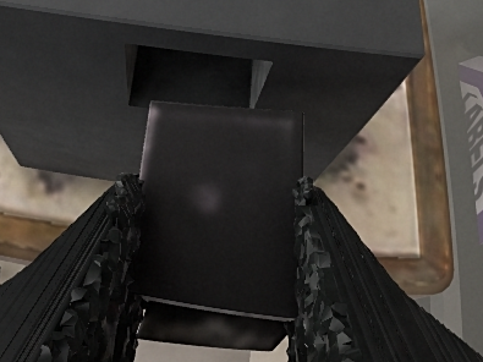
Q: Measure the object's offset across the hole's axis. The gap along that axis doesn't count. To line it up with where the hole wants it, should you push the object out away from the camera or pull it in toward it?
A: Push out
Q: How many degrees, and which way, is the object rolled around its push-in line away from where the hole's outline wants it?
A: 8° counterclockwise.
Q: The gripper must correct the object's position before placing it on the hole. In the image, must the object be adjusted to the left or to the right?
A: To the left
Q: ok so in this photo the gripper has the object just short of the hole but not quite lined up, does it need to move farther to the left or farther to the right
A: farther to the left
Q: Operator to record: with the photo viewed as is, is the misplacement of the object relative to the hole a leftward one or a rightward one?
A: Rightward
